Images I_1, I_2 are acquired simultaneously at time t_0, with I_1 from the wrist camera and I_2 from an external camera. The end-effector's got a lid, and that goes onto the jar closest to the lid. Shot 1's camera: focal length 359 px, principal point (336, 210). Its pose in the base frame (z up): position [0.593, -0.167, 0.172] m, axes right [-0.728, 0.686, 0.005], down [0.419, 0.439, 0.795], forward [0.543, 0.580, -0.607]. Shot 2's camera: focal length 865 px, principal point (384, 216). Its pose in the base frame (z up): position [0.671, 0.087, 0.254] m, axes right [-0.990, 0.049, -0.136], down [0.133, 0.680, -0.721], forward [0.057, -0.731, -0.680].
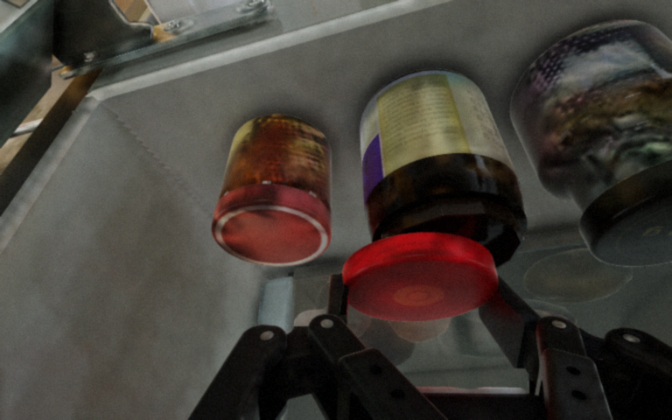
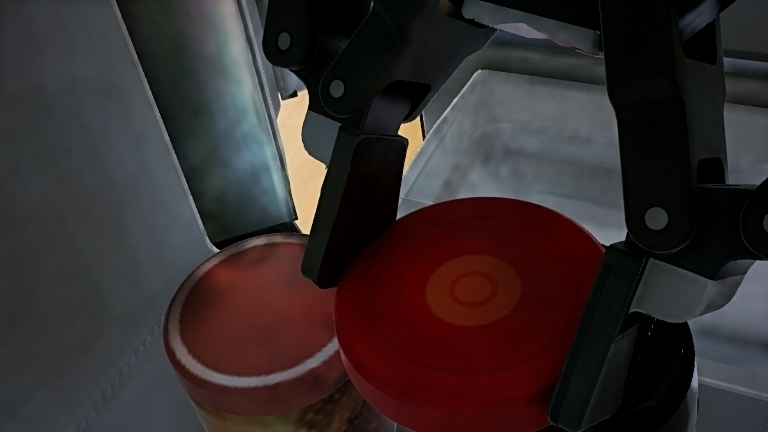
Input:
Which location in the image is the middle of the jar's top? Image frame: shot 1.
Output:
(449, 254)
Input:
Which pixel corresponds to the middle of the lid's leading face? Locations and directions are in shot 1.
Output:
(415, 272)
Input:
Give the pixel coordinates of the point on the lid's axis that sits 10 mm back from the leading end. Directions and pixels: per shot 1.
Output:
(418, 293)
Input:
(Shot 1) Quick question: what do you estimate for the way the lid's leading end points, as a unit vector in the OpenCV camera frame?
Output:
[0.02, -0.80, 0.60]
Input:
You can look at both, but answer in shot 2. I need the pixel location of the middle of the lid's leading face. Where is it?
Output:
(477, 321)
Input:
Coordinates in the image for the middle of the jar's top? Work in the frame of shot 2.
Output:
(551, 321)
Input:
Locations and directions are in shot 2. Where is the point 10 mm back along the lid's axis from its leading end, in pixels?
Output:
(473, 292)
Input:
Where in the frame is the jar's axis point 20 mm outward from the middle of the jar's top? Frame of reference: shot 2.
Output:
(550, 262)
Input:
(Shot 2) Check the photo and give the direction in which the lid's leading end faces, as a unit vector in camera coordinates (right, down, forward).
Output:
[0.16, 0.73, 0.67]
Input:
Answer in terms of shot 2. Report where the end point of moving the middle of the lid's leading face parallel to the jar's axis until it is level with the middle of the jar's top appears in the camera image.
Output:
(478, 328)
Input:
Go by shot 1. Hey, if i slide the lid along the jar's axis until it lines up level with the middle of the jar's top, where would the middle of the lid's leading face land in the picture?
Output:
(414, 267)
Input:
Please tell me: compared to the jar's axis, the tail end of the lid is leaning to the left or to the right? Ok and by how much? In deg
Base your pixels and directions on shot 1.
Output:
left, 1 degree
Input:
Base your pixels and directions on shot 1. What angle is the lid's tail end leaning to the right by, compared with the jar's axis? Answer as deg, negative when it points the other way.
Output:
-1
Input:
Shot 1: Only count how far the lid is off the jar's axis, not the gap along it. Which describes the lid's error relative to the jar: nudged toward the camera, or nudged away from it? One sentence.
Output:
It's nudged away from the camera.
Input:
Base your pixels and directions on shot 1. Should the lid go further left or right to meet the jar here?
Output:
right
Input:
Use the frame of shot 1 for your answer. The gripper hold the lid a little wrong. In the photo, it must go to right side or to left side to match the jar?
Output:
Right side
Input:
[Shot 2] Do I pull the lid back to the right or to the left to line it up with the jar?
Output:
right
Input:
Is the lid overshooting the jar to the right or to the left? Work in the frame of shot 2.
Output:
left
